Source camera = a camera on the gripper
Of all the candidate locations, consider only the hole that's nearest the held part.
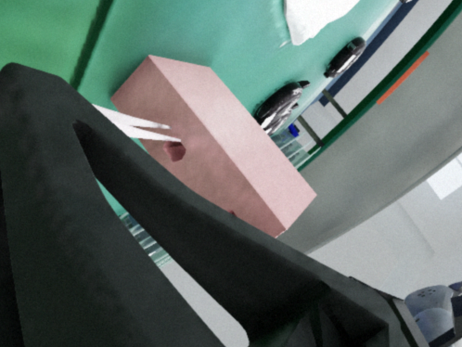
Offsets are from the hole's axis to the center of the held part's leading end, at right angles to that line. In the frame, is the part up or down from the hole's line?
It's up from the line in the frame.
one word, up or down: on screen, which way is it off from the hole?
up
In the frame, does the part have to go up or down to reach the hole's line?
It has to go down in the frame.
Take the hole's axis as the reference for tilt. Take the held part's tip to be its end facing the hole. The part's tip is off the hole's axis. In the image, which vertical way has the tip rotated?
Down
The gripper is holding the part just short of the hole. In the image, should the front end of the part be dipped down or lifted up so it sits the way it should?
up
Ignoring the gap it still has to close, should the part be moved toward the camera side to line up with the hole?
No
